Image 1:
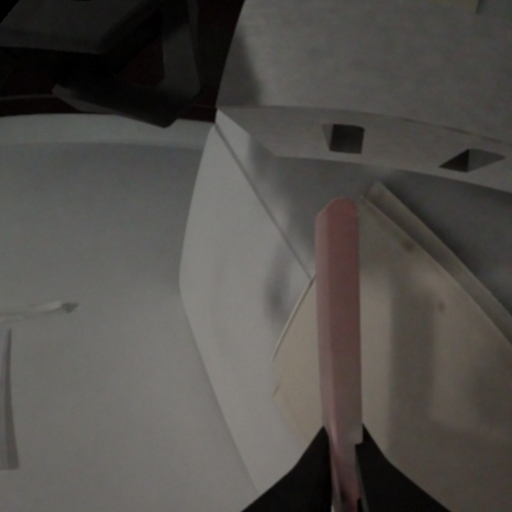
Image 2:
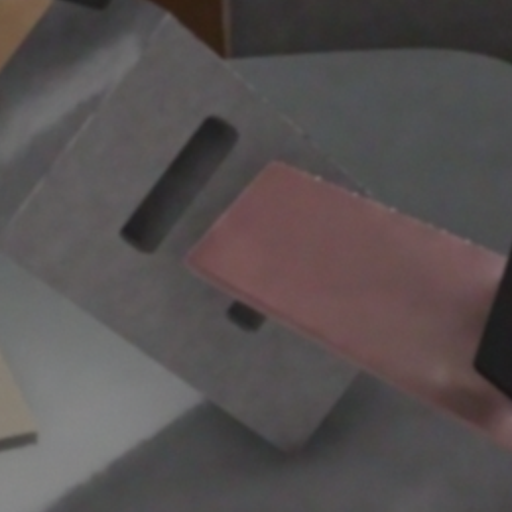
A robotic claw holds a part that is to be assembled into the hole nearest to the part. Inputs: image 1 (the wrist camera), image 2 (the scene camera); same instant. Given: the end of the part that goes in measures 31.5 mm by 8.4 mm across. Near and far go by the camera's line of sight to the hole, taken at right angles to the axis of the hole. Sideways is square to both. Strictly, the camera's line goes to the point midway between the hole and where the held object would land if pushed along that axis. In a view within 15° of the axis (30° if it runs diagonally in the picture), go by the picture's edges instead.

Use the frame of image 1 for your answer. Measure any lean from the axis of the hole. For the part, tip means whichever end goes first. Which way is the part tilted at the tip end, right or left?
Left
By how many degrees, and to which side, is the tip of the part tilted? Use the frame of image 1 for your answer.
7° to the left
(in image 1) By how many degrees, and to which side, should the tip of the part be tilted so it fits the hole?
7° to the right
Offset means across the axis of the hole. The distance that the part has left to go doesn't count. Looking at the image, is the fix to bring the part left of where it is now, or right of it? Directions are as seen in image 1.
The fix is to bring it right.
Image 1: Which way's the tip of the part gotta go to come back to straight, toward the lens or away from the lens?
Toward
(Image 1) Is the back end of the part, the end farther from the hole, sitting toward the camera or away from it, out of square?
Toward the camera
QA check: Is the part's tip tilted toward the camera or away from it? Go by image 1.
The tip is tilted 8° away from the camera.
